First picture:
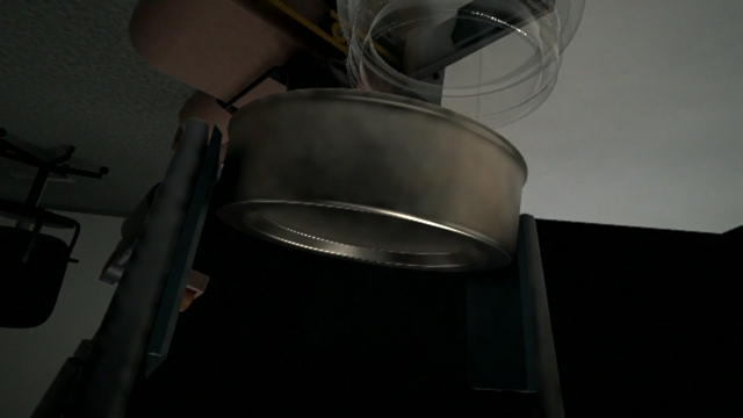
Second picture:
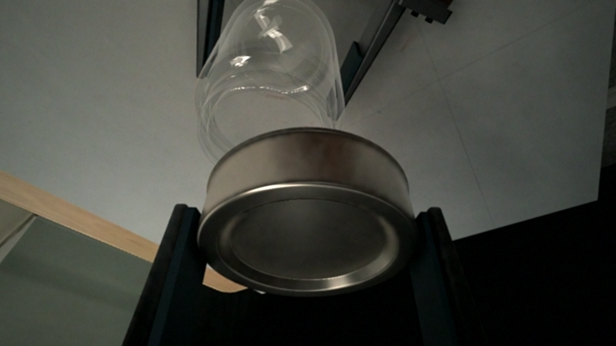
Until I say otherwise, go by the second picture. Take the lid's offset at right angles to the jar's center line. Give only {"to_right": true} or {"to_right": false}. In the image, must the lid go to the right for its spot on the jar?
{"to_right": false}
